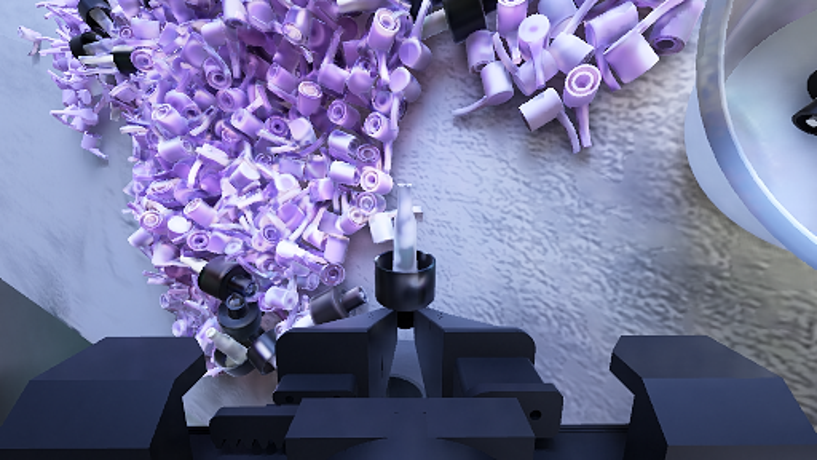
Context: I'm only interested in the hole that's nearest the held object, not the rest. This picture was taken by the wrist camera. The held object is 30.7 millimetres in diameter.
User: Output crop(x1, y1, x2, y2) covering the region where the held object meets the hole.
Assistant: crop(190, 110, 540, 460)
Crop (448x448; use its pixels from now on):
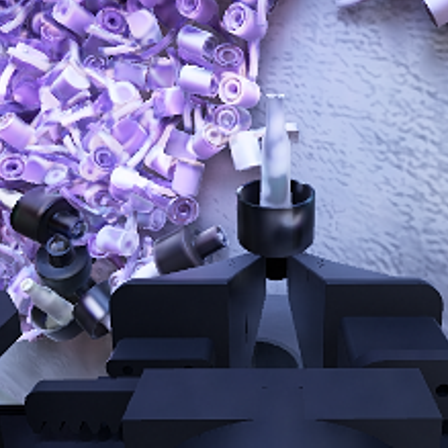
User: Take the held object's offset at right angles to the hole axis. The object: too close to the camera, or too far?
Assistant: Too far
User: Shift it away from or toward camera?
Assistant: Toward
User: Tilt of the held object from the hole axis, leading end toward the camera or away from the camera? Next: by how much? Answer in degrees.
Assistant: Away, 13.8 deg
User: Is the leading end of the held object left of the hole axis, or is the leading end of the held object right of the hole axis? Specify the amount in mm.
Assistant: Right, 3.6 mm
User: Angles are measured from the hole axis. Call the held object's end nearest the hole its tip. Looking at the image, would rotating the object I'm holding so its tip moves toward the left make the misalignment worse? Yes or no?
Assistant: No
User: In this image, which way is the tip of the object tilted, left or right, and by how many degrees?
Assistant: Right, 5.8 degrees
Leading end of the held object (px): (276, 270)
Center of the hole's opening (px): (256, 363)
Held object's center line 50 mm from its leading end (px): (275, 154)
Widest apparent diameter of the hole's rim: 84 px
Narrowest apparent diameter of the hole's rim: 52 px
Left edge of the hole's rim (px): (214, 358)
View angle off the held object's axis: 56.1 deg
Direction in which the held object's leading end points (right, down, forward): [0.00, 0.96, 0.29]
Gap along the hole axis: 30.0 mm
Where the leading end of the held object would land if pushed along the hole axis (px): (268, 340)
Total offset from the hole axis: 16.9 mm
